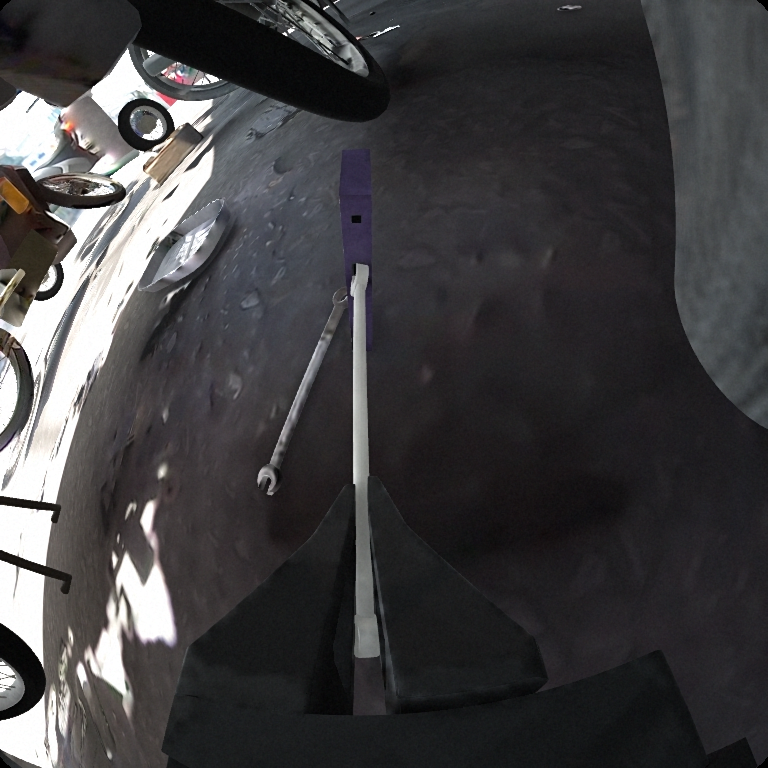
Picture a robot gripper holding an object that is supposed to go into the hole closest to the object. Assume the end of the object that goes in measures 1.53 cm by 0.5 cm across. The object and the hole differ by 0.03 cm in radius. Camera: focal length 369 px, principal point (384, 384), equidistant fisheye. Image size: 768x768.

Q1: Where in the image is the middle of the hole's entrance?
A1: (358, 275)
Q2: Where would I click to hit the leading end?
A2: (359, 270)
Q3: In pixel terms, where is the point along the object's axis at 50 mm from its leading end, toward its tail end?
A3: (359, 352)
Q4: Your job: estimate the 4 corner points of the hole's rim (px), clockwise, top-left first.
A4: (352, 263), (364, 263), (364, 285), (353, 286)
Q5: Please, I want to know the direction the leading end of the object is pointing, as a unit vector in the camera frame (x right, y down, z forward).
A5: [-0.04, -0.83, 0.56]
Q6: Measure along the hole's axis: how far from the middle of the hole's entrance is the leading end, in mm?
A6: 1 mm
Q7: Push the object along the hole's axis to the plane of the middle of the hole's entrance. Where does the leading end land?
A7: (359, 268)
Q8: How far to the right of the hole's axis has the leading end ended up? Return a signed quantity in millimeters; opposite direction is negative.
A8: 0
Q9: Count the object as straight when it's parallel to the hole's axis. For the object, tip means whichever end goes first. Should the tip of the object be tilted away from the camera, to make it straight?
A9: No
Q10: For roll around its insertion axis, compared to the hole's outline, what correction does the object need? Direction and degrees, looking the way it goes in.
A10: Counterclockwise 15.5°
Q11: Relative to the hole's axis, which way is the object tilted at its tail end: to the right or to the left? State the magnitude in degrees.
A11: Left, 0.4°
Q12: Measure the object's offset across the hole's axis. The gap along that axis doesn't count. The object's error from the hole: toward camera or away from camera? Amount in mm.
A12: Toward camera, 5 mm.
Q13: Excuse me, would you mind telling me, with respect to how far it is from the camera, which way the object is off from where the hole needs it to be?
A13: Too near the camera
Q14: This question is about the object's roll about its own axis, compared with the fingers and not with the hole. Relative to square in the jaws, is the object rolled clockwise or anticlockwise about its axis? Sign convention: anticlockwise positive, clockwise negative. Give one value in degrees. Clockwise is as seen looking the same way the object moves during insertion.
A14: -15.6
